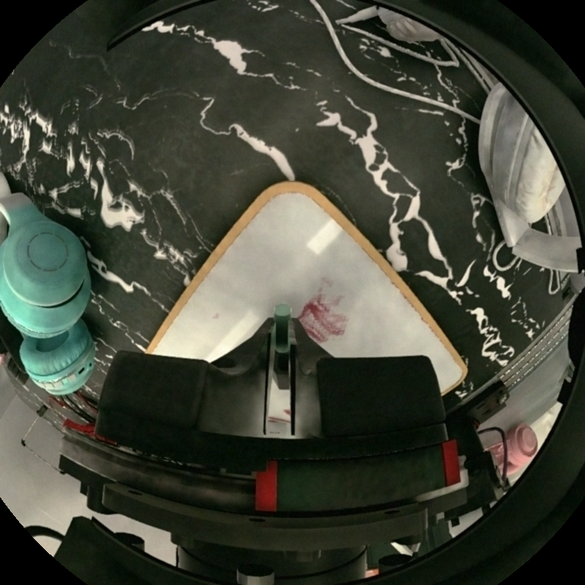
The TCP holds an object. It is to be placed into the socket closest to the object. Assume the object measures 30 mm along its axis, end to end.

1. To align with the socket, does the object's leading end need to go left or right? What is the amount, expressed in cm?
0.04 cm right
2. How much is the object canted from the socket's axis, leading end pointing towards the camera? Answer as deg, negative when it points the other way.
12.5
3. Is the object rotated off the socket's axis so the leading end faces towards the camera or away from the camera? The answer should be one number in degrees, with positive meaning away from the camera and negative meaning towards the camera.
-12.5
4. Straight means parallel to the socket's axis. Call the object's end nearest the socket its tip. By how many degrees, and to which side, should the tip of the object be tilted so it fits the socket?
5.0° to the right
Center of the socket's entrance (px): (285, 362)
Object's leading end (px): (282, 346)
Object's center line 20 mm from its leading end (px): (282, 322)
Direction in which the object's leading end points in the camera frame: [-0.02, 0.85, 0.52]
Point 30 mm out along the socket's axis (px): (282, 338)
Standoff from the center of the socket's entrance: 2.09 cm
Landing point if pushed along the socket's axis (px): (284, 362)
